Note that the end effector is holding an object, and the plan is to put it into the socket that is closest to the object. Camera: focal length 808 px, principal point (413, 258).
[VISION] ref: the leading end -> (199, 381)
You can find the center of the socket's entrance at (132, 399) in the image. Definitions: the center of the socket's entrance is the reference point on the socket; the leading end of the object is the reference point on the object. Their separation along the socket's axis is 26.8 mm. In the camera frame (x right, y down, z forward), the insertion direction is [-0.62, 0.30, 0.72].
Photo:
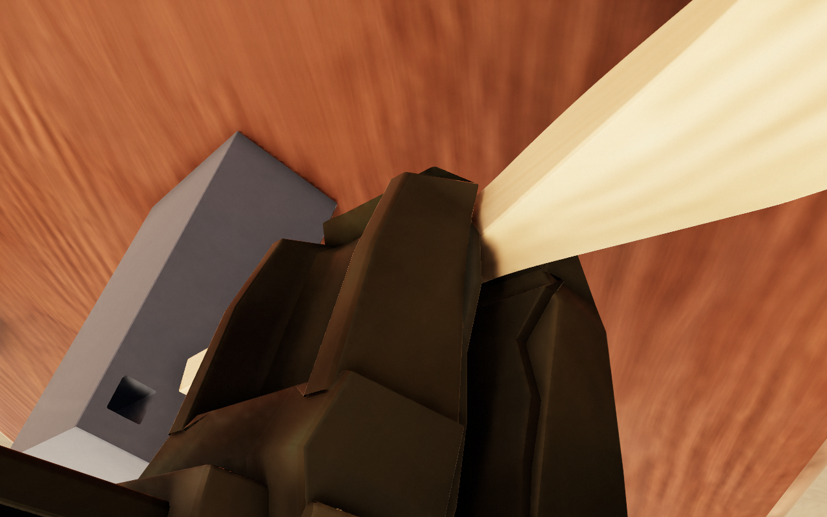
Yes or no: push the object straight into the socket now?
No. Twist the object 9 degrees clockwise, as seen from its tail end. Move the object 2.1 mm up in the image. Then push it straight in.

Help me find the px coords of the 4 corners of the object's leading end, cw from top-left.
(187, 358), (221, 371), (212, 404), (177, 392)

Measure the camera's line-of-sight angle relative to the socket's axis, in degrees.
22

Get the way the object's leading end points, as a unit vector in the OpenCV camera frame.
[-0.64, 0.32, 0.70]

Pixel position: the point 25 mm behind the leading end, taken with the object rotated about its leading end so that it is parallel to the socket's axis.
(276, 347)

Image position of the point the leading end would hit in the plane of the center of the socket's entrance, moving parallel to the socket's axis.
(138, 409)

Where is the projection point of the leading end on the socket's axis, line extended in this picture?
(192, 370)
